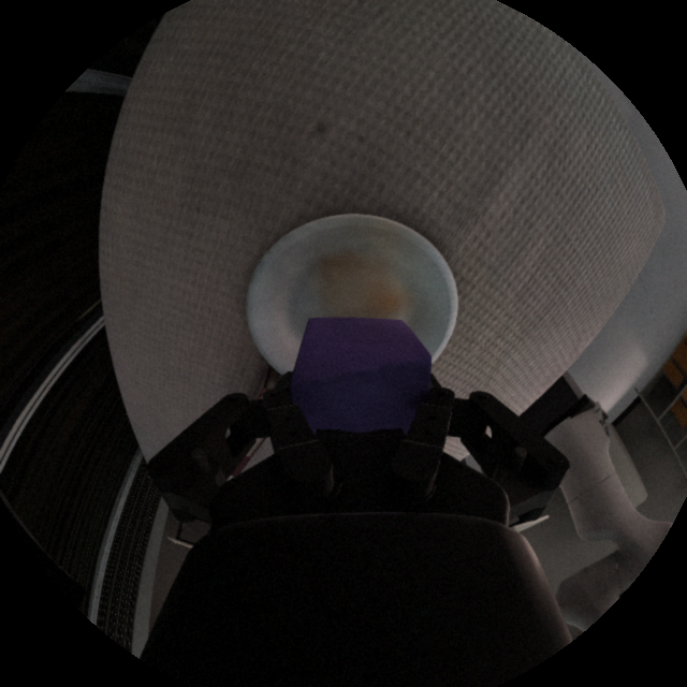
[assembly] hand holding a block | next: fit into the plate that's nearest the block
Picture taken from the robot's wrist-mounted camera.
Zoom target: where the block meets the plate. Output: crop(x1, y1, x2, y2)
crop(140, 160, 540, 560)
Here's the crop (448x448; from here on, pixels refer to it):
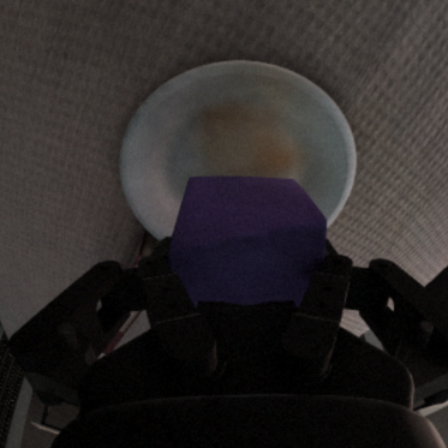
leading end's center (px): [239, 223]
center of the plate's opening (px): [235, 186]
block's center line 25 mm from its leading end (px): [241, 248]
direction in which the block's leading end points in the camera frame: [0.01, -0.52, 0.85]
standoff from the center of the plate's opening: 28.7 mm
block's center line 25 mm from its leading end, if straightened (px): [241, 251]

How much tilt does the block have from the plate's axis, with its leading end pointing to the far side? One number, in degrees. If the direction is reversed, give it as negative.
6

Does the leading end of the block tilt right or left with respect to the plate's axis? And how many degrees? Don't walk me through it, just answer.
1 degree right

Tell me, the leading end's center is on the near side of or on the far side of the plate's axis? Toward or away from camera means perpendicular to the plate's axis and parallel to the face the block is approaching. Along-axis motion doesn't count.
far side

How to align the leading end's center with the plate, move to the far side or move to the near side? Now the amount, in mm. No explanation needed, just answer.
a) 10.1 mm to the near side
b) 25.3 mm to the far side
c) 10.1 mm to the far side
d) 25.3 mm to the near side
a
